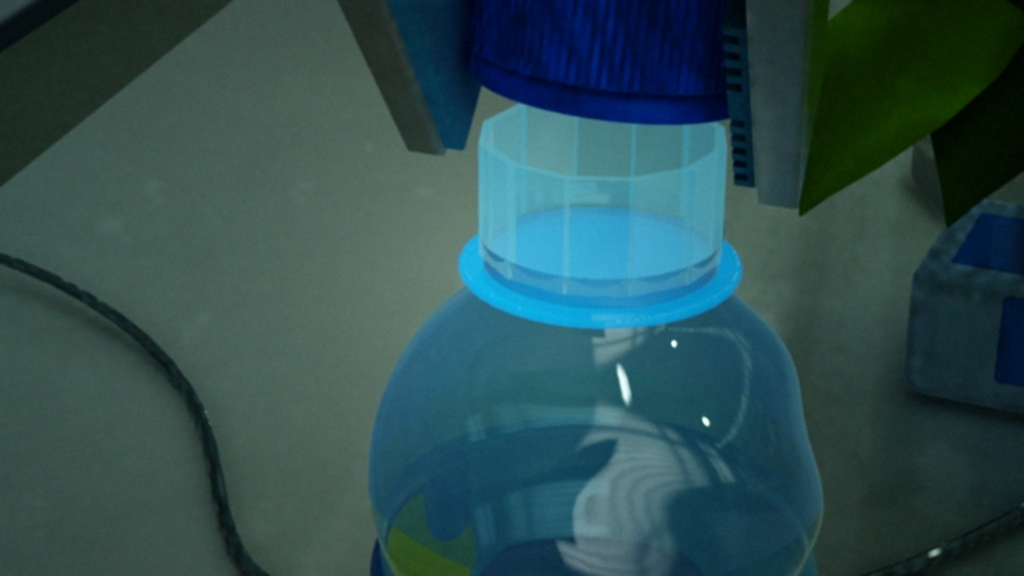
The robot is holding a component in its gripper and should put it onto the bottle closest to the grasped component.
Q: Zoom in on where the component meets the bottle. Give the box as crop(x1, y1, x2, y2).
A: crop(330, 0, 770, 440)
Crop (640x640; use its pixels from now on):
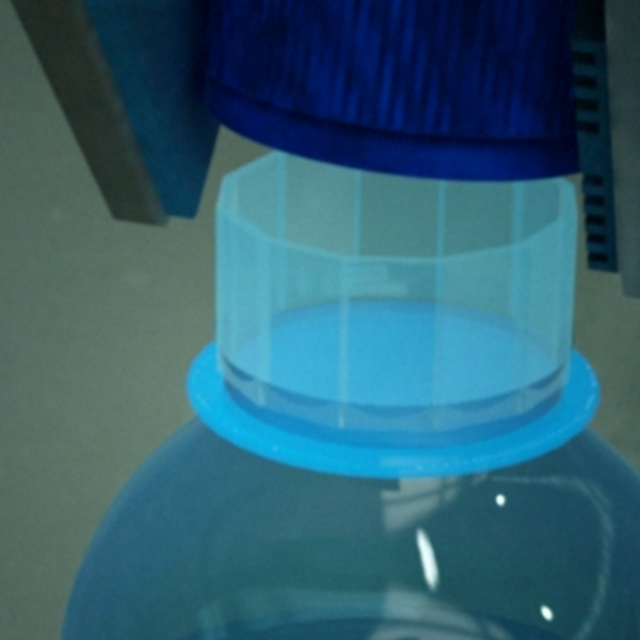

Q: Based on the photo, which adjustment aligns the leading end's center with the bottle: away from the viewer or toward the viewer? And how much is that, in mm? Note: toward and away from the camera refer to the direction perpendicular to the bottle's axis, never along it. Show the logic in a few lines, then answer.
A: Leading end at (408, 126), bottle at (396, 196)
Gap along the axis ≈ 5.5 mm
Pushed straight on, it lands at (406, 179)
Its miss has a component of 17.1 px away from the viewer
Scale that way ≈ 3.48 px/mm
Offset = 17.1 / 3.48 = 4.9 mm
=> 4.9 mm toward

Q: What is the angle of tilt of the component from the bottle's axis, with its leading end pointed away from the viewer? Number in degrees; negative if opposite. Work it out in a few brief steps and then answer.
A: Leading end at (408, 126)
10 mm back along its center line: (420, 27)
If it were straight, that would be at (410, 28)
The difference has a component of 2.6 px away from the viewer
At about 3.0 px/mm, that's 2.6 / 3.0 = 0.9 mm
Its tail end leans asin(0.9 / 10) = 5° that way, so its leading end points toward the viewer
=> -5

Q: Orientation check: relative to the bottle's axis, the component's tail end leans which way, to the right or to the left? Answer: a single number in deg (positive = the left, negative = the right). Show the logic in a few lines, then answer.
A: Leading end at (408, 126)
10 mm back along its center line: (420, 27)
If it were straight, that would be at (410, 28)
The difference has a component of 9.9 px to the right
At about 10.29 px/mm, that's 9.9 / 10.29 = 1.0 mm
Its tail end leans asin(1.0 / 10) = 6° that way, so its leading end points to the left
=> -6

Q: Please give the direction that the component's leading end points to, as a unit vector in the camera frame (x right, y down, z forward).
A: [-0.10, 0.93, 0.34]
